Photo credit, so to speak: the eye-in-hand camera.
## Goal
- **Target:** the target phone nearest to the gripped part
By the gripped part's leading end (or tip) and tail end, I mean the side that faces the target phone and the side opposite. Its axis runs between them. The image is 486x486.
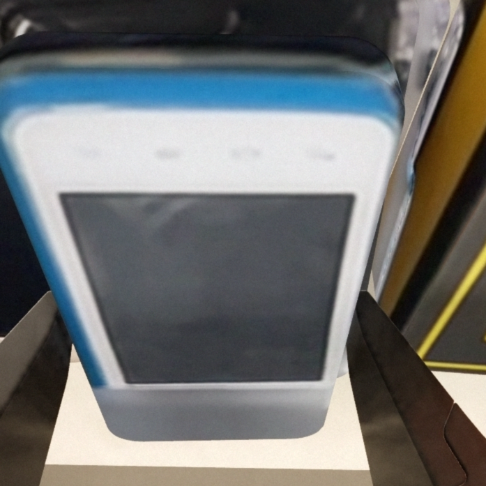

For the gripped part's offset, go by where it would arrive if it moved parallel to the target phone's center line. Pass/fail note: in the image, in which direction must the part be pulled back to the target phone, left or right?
Right
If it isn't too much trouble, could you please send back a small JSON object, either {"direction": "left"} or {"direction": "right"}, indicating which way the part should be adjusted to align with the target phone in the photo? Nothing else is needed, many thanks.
{"direction": "right"}
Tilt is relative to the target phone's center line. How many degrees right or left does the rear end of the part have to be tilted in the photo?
2° left.
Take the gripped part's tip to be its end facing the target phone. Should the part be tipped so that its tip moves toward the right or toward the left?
Its tip should move toward the right.
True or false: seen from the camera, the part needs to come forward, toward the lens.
False
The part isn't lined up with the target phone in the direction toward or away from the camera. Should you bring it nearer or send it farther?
Farther
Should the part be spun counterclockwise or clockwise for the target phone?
Counterclockwise
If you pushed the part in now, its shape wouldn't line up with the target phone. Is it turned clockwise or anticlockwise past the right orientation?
It's turned clockwise past it.
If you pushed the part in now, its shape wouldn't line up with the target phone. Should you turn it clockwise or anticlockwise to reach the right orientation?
Turn it anticlockwise.
